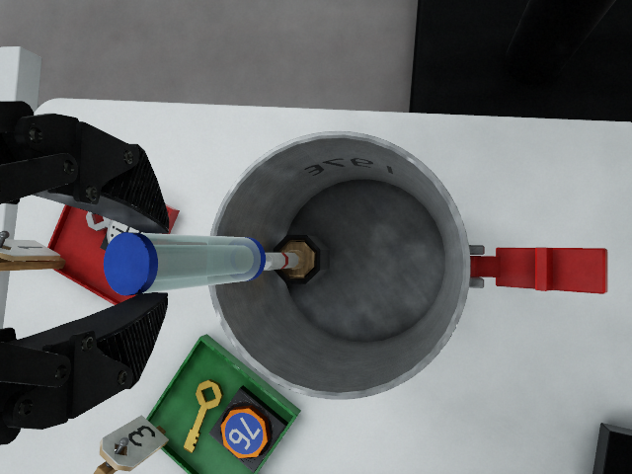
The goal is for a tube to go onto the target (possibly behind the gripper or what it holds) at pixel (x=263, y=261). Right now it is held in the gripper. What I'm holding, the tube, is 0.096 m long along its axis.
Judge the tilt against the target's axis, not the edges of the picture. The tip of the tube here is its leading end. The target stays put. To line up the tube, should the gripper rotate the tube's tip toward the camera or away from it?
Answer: Rotate the tip 11° away from the camera.

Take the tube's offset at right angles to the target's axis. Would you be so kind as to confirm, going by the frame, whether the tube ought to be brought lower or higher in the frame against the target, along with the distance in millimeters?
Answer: Lower, 2.1 mm

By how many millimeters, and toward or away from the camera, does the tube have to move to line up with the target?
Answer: 5.9 mm toward the camera.
